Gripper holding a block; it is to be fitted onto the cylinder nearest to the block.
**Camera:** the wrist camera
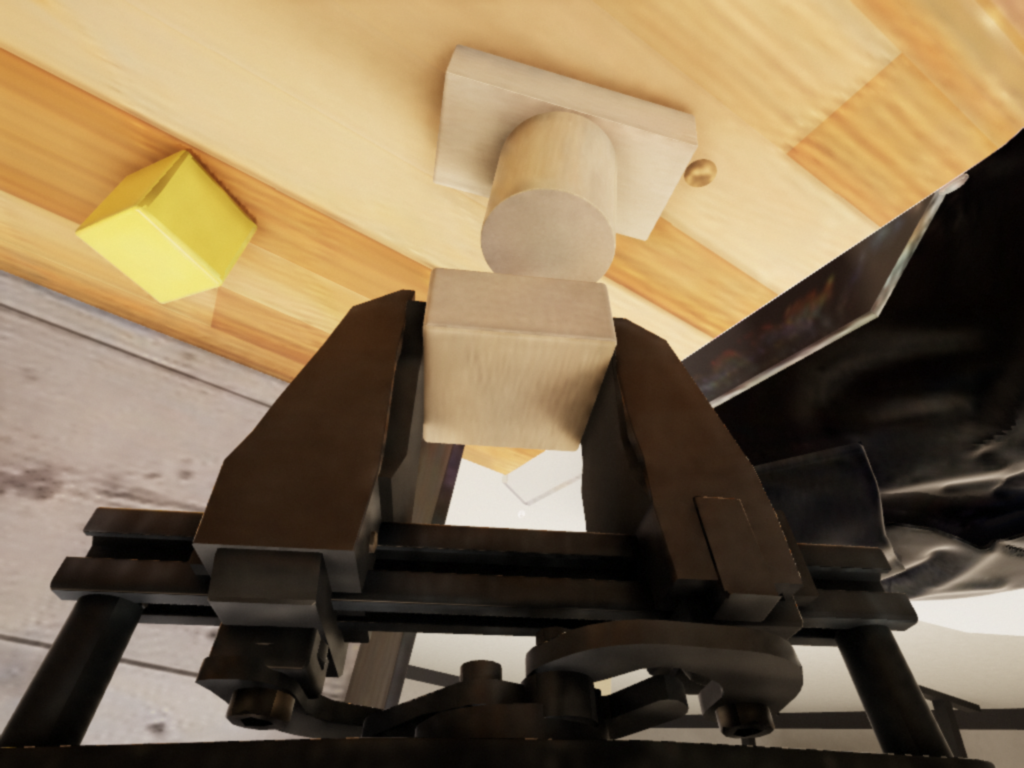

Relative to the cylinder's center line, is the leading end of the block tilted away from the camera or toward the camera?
away
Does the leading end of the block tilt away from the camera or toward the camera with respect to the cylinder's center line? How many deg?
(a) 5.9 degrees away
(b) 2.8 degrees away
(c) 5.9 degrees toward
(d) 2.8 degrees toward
a
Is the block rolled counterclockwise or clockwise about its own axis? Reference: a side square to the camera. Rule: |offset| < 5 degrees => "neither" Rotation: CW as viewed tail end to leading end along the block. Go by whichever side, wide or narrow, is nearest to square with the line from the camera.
clockwise
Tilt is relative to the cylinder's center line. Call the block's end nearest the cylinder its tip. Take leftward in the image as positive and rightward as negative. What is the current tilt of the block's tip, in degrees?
7.1°
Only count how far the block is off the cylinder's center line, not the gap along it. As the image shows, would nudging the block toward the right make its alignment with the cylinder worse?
No
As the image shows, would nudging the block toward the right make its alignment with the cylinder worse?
No
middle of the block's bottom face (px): (510, 338)
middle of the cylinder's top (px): (546, 248)
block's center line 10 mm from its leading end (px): (510, 378)
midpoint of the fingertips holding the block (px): (510, 357)
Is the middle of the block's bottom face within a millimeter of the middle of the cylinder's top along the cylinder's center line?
no
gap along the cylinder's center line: 26.8 mm
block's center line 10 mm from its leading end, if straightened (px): (503, 381)
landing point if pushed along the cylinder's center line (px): (526, 246)
